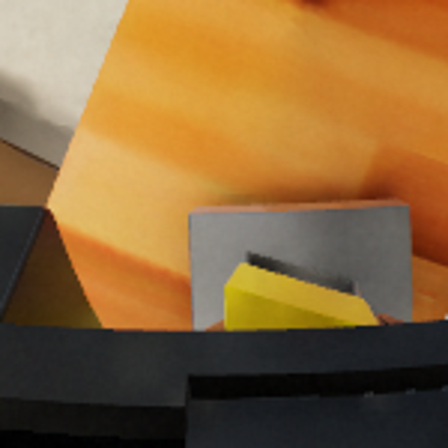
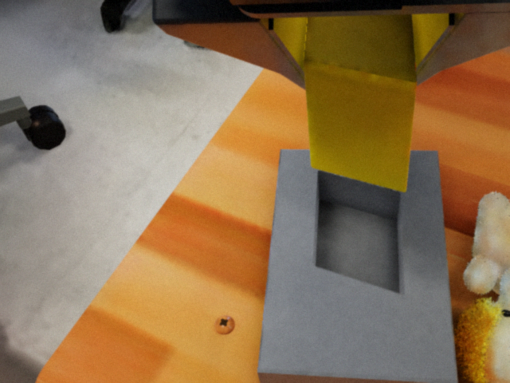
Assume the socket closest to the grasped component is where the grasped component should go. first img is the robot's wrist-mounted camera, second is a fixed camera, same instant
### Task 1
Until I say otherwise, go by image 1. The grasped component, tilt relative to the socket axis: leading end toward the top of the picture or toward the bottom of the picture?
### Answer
Down
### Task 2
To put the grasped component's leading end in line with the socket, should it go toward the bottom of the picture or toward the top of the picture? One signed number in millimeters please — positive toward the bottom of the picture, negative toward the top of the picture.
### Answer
5.2
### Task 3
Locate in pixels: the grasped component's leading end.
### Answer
(305, 365)
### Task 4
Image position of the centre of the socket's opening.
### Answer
(305, 340)
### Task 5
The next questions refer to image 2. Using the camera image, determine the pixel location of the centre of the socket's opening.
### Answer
(357, 227)
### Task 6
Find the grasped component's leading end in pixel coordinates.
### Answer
(357, 132)
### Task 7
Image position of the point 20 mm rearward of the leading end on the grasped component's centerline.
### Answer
(358, 81)
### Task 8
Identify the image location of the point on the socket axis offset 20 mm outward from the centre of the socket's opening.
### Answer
(359, 194)
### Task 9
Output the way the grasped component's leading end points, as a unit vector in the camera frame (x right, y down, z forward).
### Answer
[0.11, 0.64, 0.76]
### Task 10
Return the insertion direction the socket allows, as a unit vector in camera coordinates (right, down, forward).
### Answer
[0.11, 0.60, 0.79]
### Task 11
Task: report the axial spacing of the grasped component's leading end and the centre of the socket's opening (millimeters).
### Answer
44.3
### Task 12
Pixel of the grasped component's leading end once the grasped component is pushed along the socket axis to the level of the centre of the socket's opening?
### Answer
(355, 215)
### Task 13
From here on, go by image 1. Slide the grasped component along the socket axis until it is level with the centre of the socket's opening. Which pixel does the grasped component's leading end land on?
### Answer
(300, 322)
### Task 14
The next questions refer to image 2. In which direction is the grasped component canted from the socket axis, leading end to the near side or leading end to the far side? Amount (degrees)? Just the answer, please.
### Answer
3 deg to the near side
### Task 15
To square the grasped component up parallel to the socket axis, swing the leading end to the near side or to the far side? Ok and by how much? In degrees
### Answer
3 deg to the far side
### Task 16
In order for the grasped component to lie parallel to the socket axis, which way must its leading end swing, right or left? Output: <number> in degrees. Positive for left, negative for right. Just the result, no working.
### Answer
1
